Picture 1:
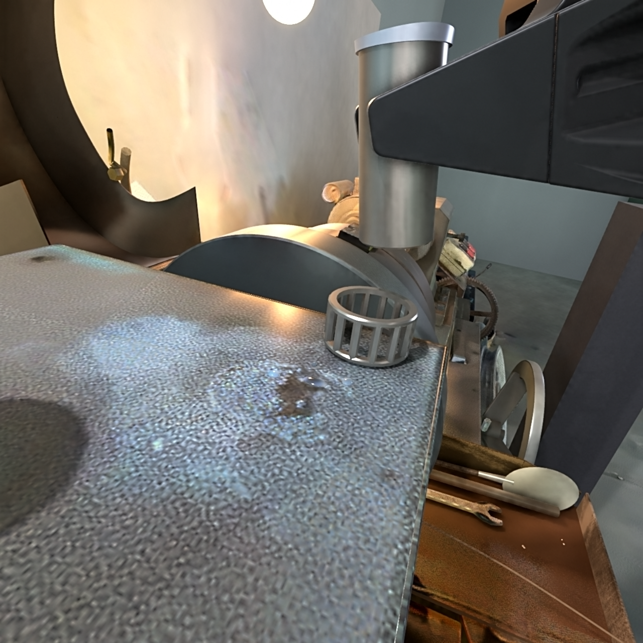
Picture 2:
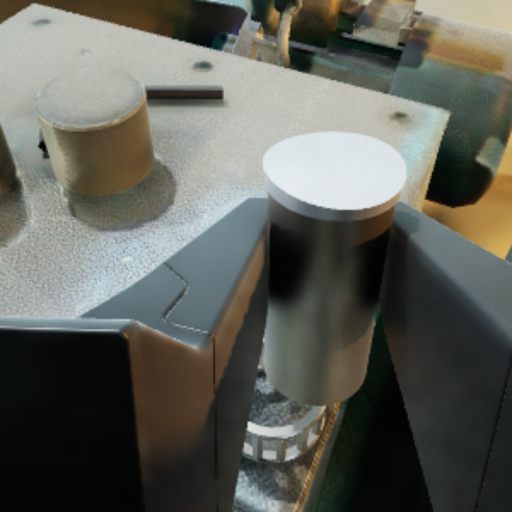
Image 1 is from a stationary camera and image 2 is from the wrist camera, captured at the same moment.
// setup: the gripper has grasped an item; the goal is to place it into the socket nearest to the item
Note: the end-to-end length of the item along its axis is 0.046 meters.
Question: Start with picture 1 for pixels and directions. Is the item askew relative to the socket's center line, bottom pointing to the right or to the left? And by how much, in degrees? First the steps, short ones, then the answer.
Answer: Bottom at (395, 239)
30 mm back along its center line: (400, 115)
If it were straight, that would be at (420, 116)
The difference has a component of 19.7 px to the left
At about 4.22 px/mm, that's 19.7 / 4.22 = 4.7 mm
Its tail end leans asin(4.7 / 30) = 9° that way, so its bottom points to the right
Final answer: right, 9°
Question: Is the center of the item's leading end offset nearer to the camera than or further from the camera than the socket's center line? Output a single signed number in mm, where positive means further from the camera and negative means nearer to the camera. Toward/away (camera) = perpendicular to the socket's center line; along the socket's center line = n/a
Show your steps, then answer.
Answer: Picture 1: bottom at (395, 239), socket at (373, 302)
Picture 2: bottom at (314, 363), socket at (272, 381)
Let g be the gap along the axis, d the offset away from picture 1's camera, and s the offset to the right in picture 1
s ≈ 2.5 mm
In picture 1 it looks 18.0 mm out along the axis: 0.93 g + 0.38 d = 18.0
In picture 2 it looks 7.9 mm across the axis (right is positive): 0.98 d - 0.22 s = 7.9
Solving: g = 15.8 mm, d = 8.6 mm
Final answer: 8.6
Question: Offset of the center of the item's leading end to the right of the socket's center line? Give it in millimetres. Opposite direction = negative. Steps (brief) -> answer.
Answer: Bottom at (395, 239), socket at (373, 302)
Gap along the axis ≈ 15.9 mm
Pushed straight in, it lands at (384, 293)
Its miss has a component of 9.1 px to the right
Scale that way ≈ 3.57 px/mm
Offset = 9.1 / 3.57 = 2.5 mm
Final answer: 2.5
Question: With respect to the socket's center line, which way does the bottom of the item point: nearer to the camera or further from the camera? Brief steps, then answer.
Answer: If it were straight, the item would be seen about 77° from end-on
It's seen about 75° from end-on
Its tail end leans 77 - 75 = 2° nearer to the camera, so its bottom points further from the camera
Final answer: further
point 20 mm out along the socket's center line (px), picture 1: (387, 229)
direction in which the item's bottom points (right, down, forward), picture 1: [0.05, 0.89, 0.45]
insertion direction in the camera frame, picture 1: [-0.11, 0.89, 0.44]
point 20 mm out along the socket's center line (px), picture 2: (275, 330)
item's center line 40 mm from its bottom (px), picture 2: (331, 194)
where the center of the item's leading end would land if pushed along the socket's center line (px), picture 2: (309, 402)
